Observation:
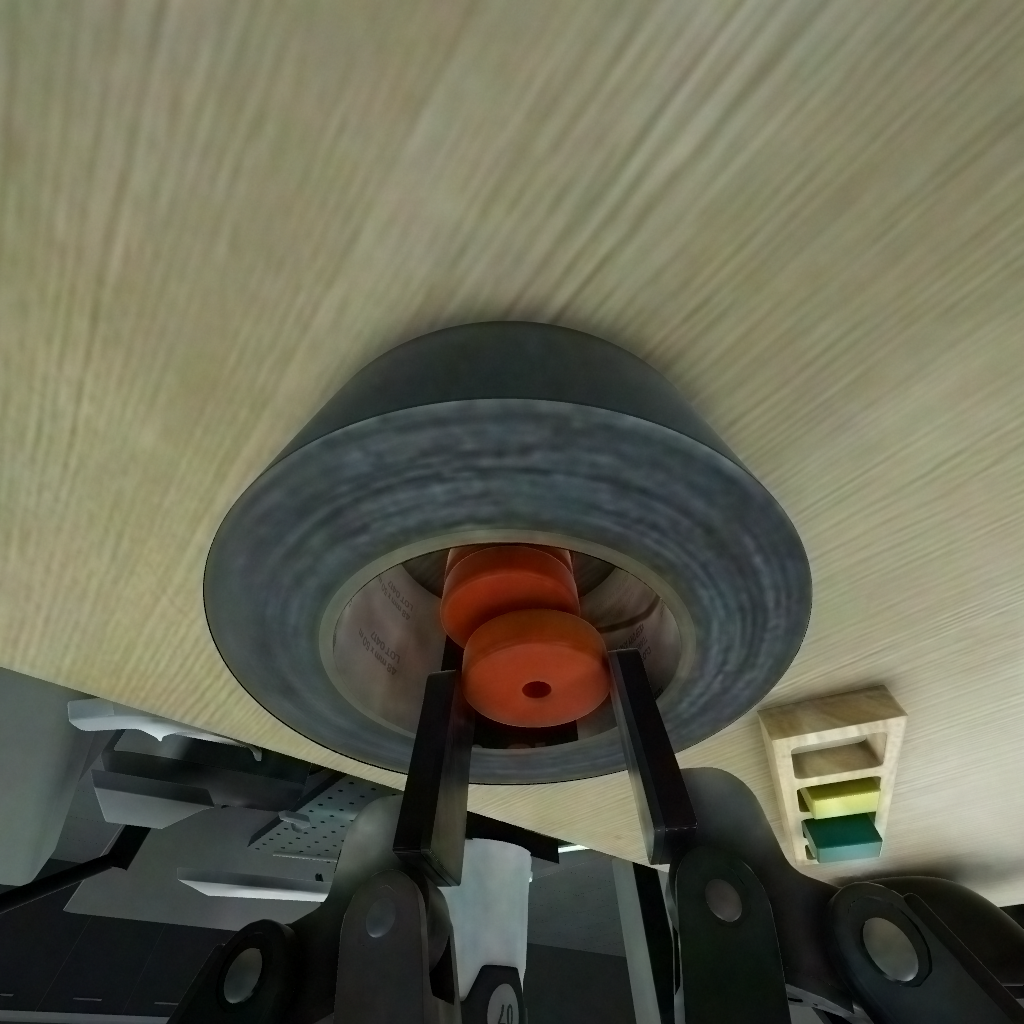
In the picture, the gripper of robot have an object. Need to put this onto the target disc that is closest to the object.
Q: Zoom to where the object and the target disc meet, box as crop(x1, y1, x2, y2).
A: crop(340, 540, 640, 840)
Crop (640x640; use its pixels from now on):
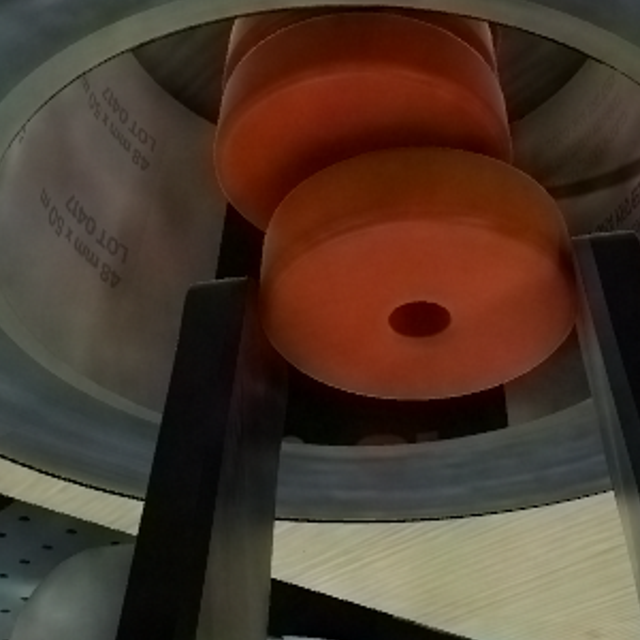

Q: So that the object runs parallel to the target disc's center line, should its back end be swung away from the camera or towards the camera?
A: away

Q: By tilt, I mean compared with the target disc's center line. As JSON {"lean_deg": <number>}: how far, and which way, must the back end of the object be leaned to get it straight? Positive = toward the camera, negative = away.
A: {"lean_deg": -2}

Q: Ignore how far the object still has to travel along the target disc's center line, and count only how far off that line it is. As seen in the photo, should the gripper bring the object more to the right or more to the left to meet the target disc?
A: It should bring it more to the left.

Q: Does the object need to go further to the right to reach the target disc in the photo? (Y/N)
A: N

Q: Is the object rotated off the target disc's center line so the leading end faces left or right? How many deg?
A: 1° left

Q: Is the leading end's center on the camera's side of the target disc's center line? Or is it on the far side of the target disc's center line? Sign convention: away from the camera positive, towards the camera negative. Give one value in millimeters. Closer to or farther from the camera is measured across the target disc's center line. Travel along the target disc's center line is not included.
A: 7.4

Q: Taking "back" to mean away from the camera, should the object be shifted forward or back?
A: forward

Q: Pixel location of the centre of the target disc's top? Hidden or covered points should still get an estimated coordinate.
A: (363, 175)

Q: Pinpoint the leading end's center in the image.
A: (414, 243)

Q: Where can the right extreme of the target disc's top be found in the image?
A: (514, 172)

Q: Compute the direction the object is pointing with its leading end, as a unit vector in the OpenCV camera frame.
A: [-0.01, -0.57, 0.82]

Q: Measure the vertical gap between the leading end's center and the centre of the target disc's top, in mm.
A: 4.6

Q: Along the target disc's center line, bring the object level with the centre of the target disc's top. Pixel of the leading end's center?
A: (413, 211)
